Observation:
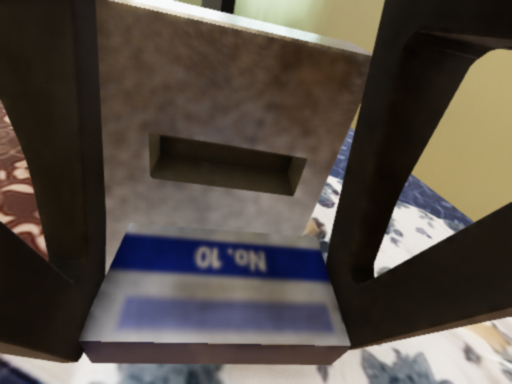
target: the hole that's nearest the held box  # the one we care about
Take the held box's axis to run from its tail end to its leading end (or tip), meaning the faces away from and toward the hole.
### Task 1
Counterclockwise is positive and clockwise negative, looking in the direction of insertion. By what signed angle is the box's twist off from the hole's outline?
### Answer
+1.5°
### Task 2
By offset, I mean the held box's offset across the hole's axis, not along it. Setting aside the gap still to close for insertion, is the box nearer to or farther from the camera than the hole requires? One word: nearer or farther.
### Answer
farther
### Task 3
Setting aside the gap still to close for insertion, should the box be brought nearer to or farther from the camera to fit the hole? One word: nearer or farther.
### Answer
nearer
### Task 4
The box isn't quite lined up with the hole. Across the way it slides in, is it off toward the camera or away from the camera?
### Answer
away
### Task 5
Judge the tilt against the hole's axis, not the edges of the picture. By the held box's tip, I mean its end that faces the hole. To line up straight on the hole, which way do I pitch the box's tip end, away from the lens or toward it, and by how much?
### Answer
Away from the lens, 5.4°
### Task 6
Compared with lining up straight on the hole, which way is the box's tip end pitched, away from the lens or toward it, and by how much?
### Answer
Toward the lens, 5.4°
